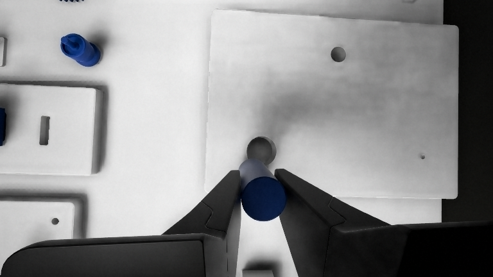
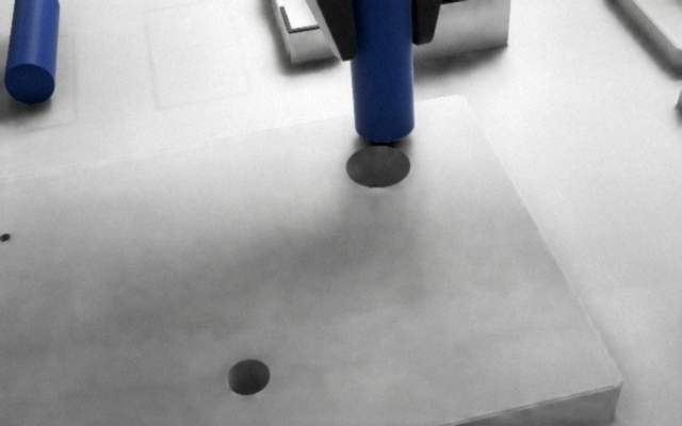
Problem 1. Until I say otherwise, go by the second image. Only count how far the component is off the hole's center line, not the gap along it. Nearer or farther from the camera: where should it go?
nearer
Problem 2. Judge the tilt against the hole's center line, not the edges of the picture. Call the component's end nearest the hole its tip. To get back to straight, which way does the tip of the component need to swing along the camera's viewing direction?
Away from the camera
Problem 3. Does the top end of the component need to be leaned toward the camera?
Yes
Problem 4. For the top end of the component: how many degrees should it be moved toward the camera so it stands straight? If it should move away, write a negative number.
+4°
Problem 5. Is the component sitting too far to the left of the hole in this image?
No
